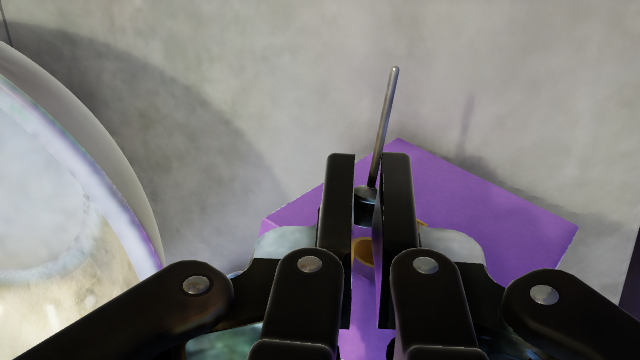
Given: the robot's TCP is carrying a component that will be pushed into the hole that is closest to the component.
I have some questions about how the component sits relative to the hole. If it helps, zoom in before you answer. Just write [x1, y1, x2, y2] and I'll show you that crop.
[250, 70, 470, 290]
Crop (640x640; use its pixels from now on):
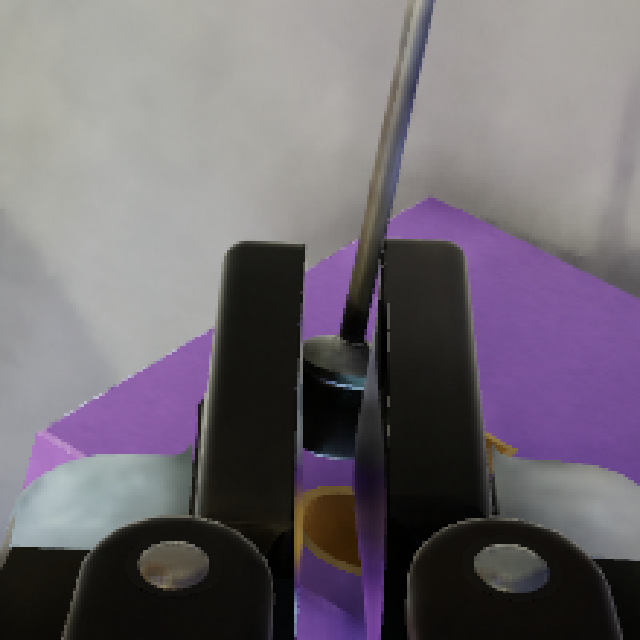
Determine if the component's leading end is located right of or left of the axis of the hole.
Left
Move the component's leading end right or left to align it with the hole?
Right
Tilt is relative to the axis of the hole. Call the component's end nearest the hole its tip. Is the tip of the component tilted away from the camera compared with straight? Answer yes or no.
no
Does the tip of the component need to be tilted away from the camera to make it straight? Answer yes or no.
yes
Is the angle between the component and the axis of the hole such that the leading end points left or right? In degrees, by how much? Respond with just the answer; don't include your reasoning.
6° right
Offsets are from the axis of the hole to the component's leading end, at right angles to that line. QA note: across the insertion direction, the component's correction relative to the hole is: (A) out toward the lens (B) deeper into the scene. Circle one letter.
B
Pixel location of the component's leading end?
[330, 442]
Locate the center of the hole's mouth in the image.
[359, 530]
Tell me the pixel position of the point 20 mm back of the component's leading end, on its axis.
[376, 215]
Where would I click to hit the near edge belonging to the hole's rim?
[349, 564]
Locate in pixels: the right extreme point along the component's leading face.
[372, 452]
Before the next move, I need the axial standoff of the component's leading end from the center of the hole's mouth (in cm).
1.0
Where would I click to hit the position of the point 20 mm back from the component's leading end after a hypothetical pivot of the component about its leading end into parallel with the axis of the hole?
[398, 235]
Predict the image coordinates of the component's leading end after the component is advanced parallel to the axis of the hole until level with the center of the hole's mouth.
[297, 539]
